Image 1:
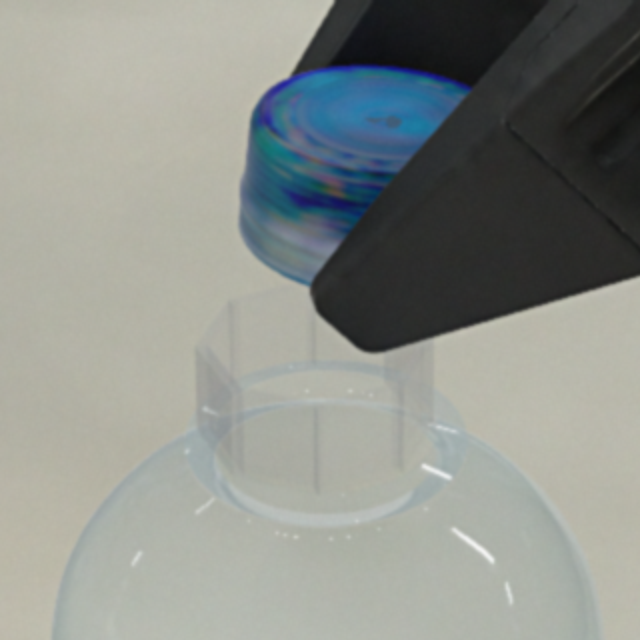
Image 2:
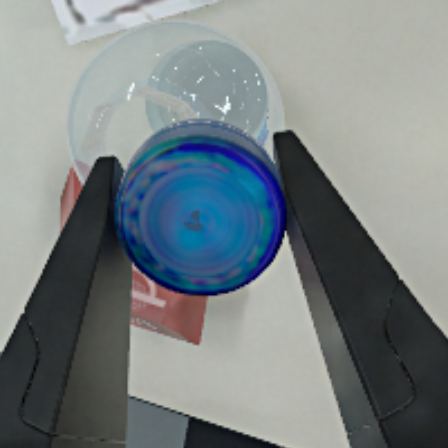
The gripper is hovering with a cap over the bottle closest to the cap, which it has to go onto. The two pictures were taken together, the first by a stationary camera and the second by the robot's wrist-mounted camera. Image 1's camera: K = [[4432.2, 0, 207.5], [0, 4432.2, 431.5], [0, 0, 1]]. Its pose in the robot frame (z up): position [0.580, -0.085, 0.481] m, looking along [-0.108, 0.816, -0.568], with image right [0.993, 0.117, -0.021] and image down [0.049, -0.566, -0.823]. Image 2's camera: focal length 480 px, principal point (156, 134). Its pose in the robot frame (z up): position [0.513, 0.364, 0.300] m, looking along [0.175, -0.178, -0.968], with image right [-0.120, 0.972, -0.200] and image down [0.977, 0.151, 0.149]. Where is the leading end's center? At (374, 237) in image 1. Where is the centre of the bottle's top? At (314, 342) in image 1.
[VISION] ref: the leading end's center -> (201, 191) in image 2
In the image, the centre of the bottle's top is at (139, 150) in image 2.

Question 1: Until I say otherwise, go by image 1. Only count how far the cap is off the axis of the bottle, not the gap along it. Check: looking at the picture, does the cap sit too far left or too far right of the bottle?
Too far right
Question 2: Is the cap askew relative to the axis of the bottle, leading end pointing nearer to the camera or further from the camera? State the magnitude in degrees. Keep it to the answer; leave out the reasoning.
Nearer, 5 degrees
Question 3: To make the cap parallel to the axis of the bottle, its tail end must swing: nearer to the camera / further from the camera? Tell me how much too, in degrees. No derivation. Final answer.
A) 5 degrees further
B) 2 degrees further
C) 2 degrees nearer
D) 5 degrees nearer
D
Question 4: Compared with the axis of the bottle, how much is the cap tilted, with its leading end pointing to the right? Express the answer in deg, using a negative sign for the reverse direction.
-5
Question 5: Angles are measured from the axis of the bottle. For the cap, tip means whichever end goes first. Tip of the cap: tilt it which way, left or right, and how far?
5° to the right
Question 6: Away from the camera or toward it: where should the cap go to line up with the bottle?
Toward it
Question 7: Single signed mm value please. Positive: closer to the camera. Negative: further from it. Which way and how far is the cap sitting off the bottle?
-14.9
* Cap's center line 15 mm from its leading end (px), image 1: (386, 123)
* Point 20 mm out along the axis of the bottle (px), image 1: (313, 195)
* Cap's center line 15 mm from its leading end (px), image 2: (198, 221)
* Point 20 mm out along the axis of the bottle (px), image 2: (113, 170)
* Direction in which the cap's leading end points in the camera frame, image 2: [0.12, -0.25, 0.96]
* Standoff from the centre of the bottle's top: 5.0 mm
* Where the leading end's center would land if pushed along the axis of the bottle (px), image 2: (203, 186)
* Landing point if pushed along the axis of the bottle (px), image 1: (374, 272)
